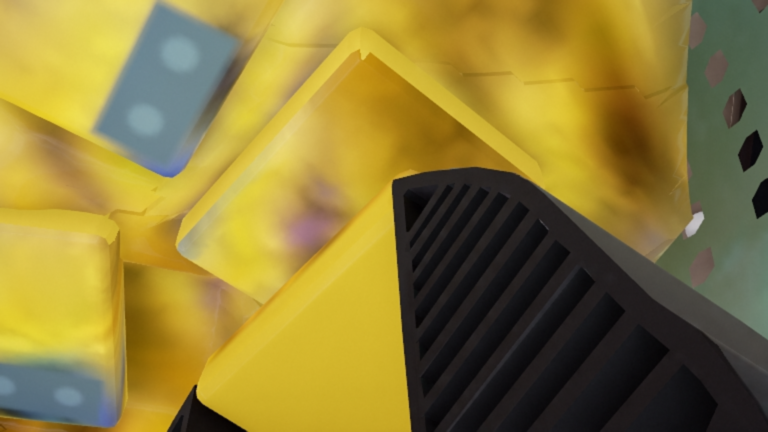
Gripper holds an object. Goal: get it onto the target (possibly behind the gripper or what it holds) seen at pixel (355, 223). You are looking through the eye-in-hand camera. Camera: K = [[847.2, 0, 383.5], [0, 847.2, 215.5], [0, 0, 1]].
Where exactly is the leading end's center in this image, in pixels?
(405, 343)

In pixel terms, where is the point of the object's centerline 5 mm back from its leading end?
(400, 374)

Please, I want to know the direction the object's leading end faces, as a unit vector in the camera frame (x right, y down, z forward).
[0.13, -0.58, 0.81]

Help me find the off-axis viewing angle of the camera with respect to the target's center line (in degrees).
36

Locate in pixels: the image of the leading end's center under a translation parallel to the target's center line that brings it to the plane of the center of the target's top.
(402, 252)

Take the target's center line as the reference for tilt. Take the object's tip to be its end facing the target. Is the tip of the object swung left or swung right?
It's swung right.

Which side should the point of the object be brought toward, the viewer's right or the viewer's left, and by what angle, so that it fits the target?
The viewer's left, 8°

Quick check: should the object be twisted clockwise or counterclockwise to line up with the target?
clockwise

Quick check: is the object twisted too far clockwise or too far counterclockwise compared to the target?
counterclockwise

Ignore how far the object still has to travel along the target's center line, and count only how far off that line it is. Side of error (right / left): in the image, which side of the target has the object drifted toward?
Right

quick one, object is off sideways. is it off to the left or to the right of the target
to the right

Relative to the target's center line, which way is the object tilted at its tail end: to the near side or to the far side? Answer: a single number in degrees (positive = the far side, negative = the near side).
0

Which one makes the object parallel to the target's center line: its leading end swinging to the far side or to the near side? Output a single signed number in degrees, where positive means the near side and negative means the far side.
0

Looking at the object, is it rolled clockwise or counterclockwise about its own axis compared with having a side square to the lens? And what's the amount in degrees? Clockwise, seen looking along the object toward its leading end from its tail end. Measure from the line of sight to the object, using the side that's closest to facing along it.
33° clockwise

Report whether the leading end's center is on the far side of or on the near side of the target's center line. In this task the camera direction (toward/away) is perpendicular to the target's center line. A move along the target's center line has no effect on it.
Far side

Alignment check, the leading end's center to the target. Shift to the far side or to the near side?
Near side
